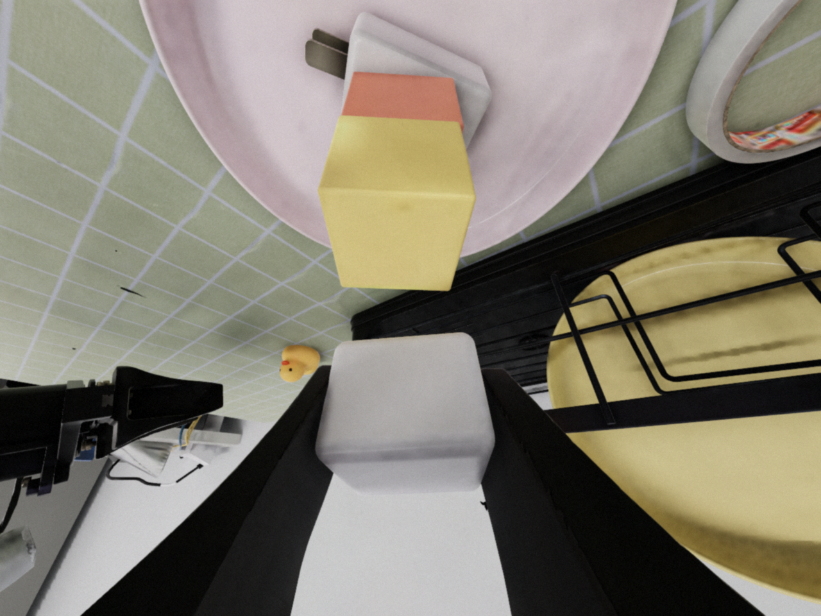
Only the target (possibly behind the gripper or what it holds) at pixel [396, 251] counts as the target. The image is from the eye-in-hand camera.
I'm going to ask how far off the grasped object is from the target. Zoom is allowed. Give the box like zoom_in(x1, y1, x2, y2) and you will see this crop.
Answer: zoom_in(130, 110, 590, 570)
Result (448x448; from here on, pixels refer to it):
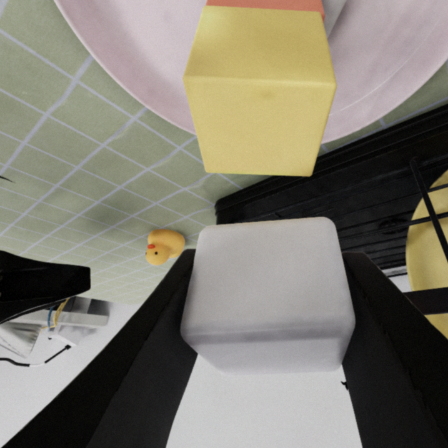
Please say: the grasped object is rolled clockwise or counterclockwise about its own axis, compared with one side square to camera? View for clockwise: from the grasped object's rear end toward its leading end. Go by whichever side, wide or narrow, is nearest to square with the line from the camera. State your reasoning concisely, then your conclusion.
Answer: Across its leading end, its midline runs from (217, 257) to (328, 249)
Square to the camera, that would run from (216, 254) to (328, 252)
So it's rolled about 5° counterclockwise
Answer: counterclockwise
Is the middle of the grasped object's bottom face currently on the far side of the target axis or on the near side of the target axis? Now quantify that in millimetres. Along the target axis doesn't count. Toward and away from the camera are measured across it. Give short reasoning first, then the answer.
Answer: Leading end at (272, 253), target at (259, 138)
Gap along the axis ≈ 23.7 mm
Pushed straight on, it lands at (271, 185)
Its miss has a component of 46.5 px to the far side
Scale that way ≈ 2.1 px/mm
Offset = 46.5 / 2.1 = 22.1 mm
Answer: 22.1 mm to the far side
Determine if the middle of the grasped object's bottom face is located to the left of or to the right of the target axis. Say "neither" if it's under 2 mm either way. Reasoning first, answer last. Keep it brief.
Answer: Leading end at (272, 253), target at (259, 138)
Gap along the axis ≈ 23.7 mm
Pushed straight on, it lands at (271, 185)
Its miss has a component of 12.6 px right
Scale that way ≈ 3.32 px/mm
Offset = 12.6 / 3.32 = 3.8 mm
Answer: right
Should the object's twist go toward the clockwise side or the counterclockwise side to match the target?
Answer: clockwise
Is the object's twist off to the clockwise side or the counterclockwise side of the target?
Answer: counterclockwise
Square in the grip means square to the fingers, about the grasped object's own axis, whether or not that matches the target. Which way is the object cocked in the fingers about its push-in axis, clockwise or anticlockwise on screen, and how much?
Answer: anticlockwise, 8°
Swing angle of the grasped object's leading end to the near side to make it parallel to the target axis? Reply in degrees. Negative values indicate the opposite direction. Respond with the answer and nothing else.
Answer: 11
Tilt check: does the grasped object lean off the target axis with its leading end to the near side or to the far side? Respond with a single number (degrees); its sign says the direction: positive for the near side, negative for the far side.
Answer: -11
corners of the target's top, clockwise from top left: (179, 77), (339, 84), (312, 178), (205, 175)
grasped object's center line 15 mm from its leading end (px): (273, 305)
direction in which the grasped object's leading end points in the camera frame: [-0.02, -0.72, 0.69]
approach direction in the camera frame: [0.00, -0.84, 0.55]
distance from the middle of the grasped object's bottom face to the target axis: 22.4 mm
